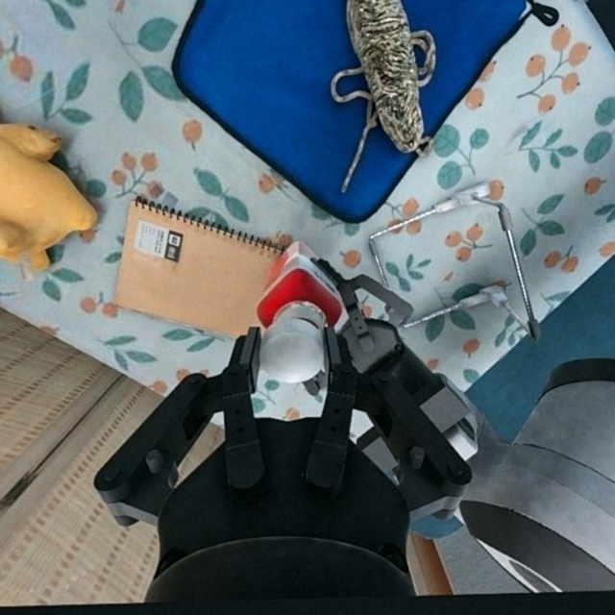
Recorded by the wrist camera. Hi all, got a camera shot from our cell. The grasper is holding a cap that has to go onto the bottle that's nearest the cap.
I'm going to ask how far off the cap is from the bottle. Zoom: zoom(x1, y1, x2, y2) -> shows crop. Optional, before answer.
zoom(240, 280, 340, 380)
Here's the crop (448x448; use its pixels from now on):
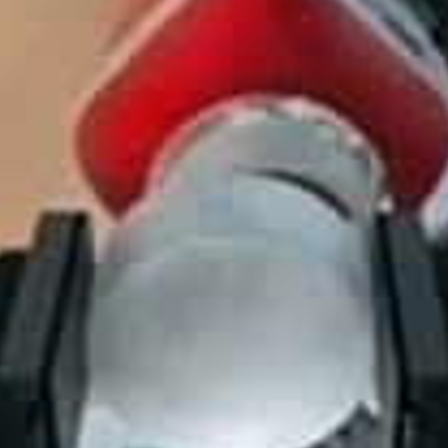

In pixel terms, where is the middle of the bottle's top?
(268, 260)

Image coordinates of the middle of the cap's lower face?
(233, 287)

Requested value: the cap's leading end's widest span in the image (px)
276

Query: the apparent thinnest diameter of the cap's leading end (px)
218

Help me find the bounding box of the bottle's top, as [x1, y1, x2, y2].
[160, 162, 375, 353]

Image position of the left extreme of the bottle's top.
(158, 260)

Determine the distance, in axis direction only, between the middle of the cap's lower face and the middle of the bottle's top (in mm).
7.5

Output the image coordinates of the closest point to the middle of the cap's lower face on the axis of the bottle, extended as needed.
(268, 283)

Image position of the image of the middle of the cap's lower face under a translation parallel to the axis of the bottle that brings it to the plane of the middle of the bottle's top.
(234, 263)

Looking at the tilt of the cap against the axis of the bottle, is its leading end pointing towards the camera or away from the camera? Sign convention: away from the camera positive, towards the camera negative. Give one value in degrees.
-10

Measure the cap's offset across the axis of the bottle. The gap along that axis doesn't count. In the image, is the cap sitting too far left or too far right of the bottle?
Left

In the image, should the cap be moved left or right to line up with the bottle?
Right
